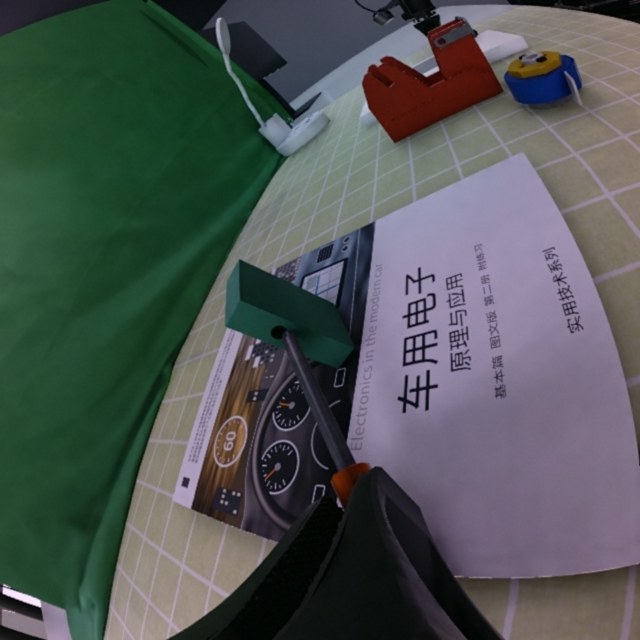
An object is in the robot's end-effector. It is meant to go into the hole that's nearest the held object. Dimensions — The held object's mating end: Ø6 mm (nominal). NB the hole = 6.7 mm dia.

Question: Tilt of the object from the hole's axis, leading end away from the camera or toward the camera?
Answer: Toward
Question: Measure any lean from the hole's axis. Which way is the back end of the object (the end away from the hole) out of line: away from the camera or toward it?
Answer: Away from the camera
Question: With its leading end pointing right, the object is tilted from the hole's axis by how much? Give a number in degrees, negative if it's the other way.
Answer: -8
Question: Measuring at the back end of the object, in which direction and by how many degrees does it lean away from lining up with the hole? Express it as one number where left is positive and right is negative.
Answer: -8°
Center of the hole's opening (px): (279, 332)
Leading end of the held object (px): (286, 334)
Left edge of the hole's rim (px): (270, 334)
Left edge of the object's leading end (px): (281, 336)
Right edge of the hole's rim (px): (287, 330)
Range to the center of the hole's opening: 13.2 cm
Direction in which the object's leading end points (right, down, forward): [-0.37, -0.67, 0.65]
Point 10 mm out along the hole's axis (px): (282, 348)
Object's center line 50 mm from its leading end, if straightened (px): (312, 436)
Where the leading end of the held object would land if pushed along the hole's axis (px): (286, 331)
